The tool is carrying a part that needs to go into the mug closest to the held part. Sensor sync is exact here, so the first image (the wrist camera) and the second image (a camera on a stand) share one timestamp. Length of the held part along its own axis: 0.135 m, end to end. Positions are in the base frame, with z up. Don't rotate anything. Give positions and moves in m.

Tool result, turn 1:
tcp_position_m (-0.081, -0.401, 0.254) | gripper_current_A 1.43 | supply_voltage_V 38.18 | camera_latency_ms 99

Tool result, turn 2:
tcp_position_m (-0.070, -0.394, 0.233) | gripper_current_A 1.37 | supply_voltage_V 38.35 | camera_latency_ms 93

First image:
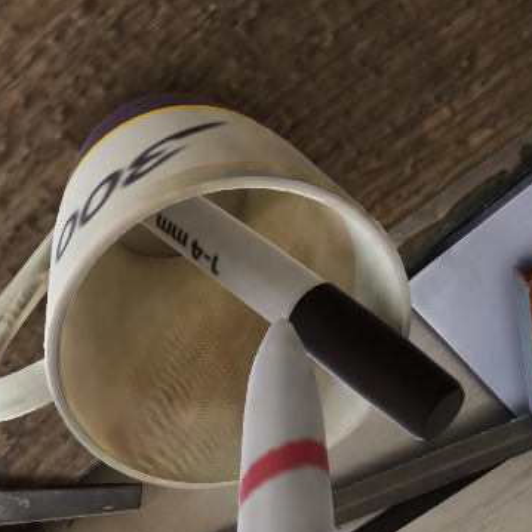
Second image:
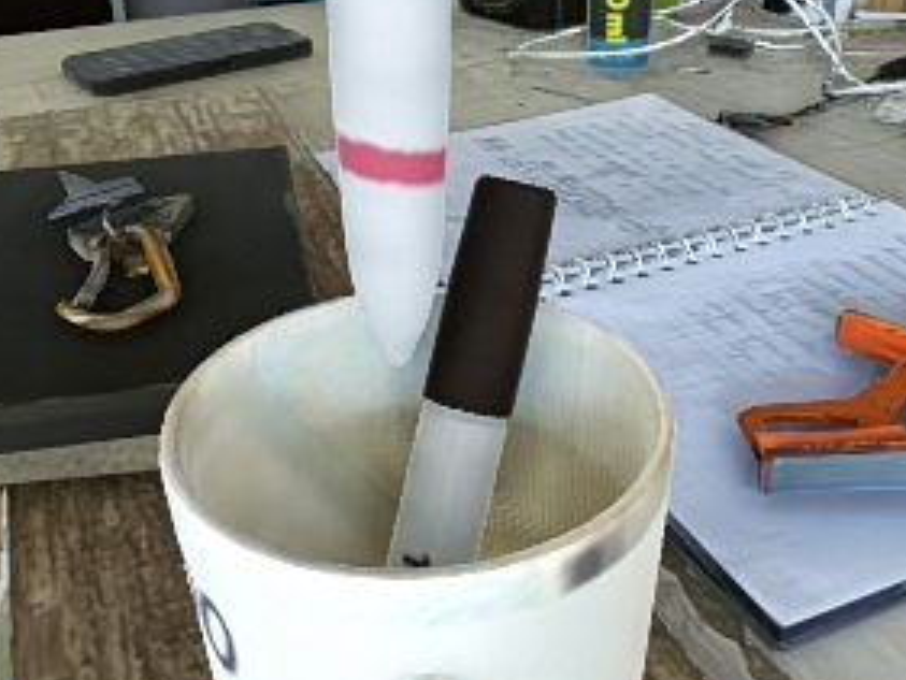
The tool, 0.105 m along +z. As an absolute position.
(-0.070, -0.394, 0.338)
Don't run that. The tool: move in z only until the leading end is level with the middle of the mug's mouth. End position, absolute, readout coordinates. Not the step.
(-0.070, -0.394, 0.232)
